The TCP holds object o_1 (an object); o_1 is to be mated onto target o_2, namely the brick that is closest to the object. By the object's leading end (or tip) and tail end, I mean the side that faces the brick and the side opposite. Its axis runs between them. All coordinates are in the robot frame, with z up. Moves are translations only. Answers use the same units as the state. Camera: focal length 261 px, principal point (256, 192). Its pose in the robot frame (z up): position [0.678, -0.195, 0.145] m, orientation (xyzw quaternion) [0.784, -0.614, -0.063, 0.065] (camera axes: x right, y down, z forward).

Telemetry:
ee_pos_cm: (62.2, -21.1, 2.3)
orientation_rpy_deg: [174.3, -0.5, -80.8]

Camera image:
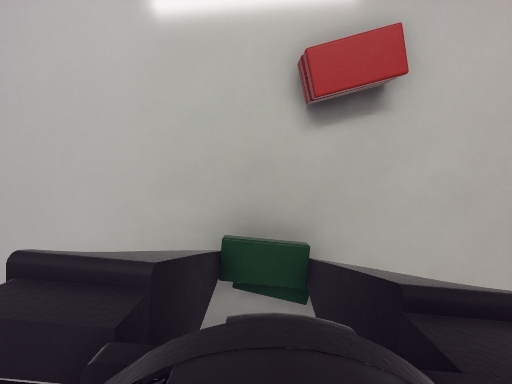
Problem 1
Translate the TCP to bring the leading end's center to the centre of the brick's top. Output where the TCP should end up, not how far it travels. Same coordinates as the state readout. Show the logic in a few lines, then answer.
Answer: Now at (62.2, -21.1, 2.3)
Move by (-1.4, -0.9, -0.7)
x: 62.2 - 1.4 = 60.8
y: -21.1 - 0.9 = -22.0
z: 2.3 - 0.7 = 1.6
=> (60.8, -22.0, 1.6)

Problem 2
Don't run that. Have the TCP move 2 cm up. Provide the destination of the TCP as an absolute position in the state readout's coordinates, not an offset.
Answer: (62.2, -21.1, 4.3)

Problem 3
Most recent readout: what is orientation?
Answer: [174.3, -0.5, -80.8]
